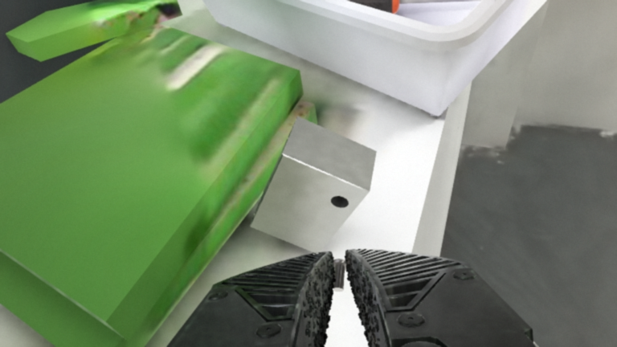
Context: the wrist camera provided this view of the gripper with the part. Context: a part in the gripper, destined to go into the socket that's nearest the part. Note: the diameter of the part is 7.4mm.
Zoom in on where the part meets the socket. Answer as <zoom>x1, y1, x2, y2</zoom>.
<zoom>290, 150, 450, 310</zoom>
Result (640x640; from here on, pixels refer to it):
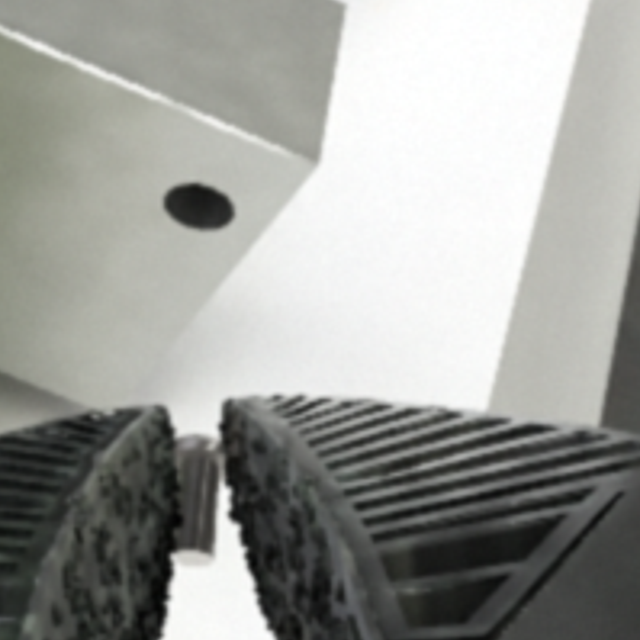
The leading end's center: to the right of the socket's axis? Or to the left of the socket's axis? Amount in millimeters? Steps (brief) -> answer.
Leading end at (201, 446), socket at (199, 207)
Gap along the axis ≈ 35.1 mm
Pushed straight in, it lands at (258, 168)
Its miss has a component of 49.5 px to the right
Scale that way ≈ 9.03 px/mm
Offset = 49.5 / 9.03 = 5.5 mm
Answer: 5.5 mm right
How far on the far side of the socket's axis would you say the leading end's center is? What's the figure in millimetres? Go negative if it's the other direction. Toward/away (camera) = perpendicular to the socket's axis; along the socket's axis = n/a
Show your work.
Leading end at (201, 446), socket at (199, 207)
Gap along the axis ≈ 35.1 mm
Pushed straight in, it lands at (258, 168)
Its miss has a component of 50.5 px nearer to the camera
Scale that way ≈ 5.73 px/mm
Offset = 50.5 / 5.73 = 8.8 mm
Answer: -8.8
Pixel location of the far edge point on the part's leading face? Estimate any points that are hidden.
(196, 463)
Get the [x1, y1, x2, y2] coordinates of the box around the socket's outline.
[163, 183, 234, 230]
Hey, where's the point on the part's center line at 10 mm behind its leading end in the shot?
(193, 548)
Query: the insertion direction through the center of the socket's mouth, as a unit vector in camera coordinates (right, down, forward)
[0.23, -0.71, 0.66]
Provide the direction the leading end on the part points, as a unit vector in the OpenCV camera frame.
[0.11, -0.78, 0.62]
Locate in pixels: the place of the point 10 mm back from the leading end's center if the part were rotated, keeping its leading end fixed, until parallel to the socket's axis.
(181, 542)
